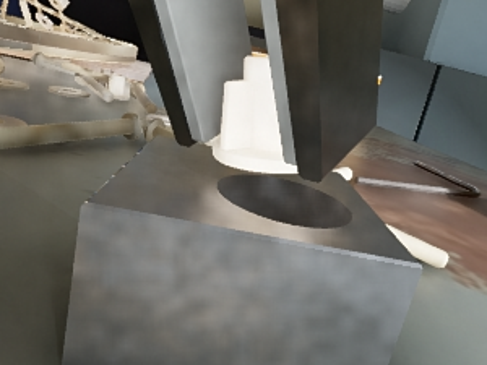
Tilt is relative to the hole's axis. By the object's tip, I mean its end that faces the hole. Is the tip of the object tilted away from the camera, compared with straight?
Yes
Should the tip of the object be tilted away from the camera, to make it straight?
No
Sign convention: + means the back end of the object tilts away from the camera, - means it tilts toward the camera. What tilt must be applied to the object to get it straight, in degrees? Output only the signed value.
+3.4
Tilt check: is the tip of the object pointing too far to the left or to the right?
right
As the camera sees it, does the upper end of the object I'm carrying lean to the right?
No
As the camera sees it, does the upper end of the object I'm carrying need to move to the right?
Yes
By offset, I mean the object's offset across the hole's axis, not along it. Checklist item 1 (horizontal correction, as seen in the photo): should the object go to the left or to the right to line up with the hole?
Right
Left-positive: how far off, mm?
4 mm
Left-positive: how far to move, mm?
-4 mm
